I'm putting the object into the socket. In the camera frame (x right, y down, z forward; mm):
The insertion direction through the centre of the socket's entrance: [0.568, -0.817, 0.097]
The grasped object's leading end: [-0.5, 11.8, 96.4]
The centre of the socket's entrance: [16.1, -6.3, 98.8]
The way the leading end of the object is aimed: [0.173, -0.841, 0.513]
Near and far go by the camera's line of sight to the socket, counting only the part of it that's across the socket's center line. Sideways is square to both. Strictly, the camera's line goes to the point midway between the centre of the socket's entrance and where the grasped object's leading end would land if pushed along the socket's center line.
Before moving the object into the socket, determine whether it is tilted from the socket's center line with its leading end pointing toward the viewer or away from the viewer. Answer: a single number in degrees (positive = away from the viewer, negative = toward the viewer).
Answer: 26

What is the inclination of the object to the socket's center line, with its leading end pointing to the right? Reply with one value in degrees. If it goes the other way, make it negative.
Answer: -22

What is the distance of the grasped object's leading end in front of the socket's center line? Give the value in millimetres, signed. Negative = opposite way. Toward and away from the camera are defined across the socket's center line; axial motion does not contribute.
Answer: 0.2

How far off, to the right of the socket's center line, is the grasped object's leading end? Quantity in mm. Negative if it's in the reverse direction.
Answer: -3.3
